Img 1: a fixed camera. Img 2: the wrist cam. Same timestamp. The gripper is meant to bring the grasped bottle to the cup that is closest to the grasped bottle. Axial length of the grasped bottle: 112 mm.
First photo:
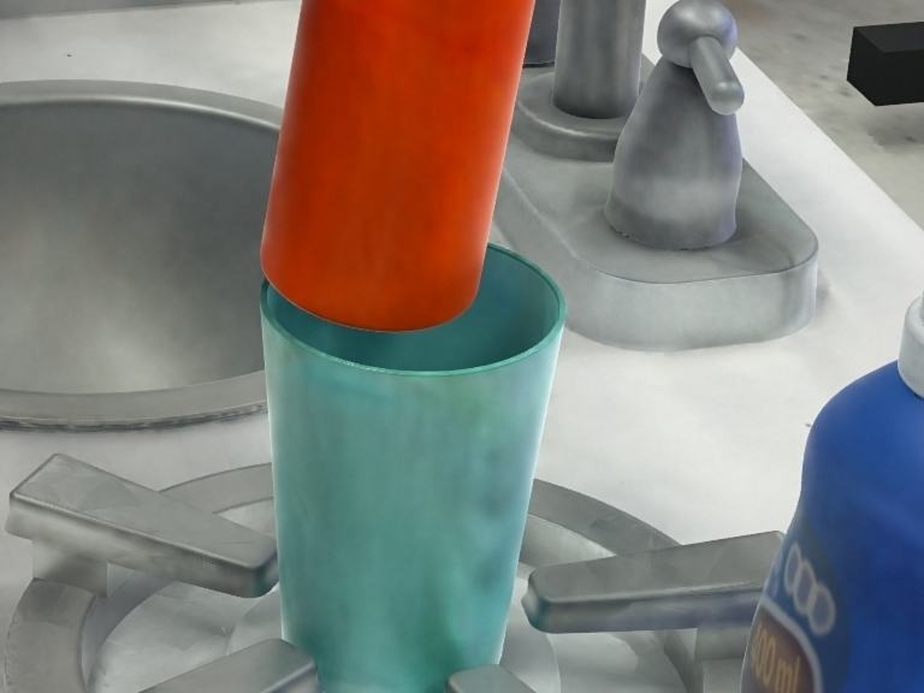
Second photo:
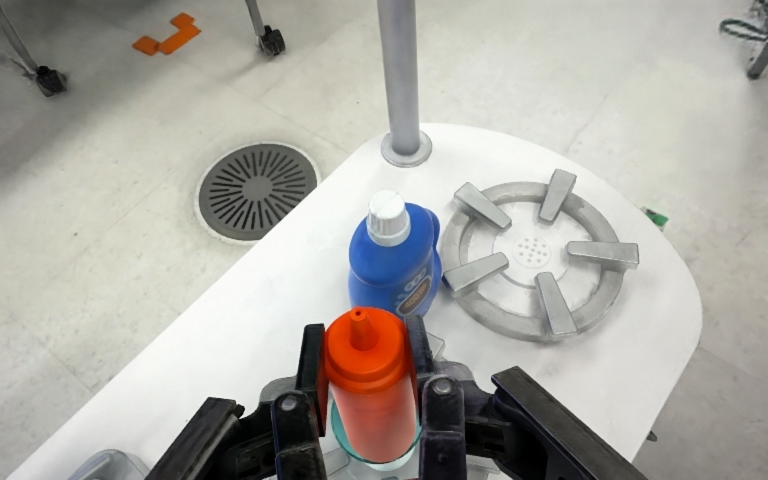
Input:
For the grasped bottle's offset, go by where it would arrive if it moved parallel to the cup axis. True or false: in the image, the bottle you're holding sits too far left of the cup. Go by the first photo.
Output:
True
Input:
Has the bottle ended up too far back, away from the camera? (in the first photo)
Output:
Yes
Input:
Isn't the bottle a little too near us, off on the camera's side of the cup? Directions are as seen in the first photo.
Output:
No
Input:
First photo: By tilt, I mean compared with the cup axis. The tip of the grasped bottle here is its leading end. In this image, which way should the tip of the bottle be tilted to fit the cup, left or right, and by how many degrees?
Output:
Right, 6 degrees
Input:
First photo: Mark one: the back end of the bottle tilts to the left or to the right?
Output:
right
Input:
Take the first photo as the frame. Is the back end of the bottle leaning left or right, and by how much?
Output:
Right, 6°
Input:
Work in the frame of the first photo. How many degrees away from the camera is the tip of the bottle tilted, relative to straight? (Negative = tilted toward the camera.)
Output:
4°
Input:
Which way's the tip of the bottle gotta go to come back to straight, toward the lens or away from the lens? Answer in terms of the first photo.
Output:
Toward
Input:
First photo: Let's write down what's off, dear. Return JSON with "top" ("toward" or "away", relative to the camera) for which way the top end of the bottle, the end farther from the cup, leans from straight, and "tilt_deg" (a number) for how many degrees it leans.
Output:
{"top": "toward", "tilt_deg": 4}
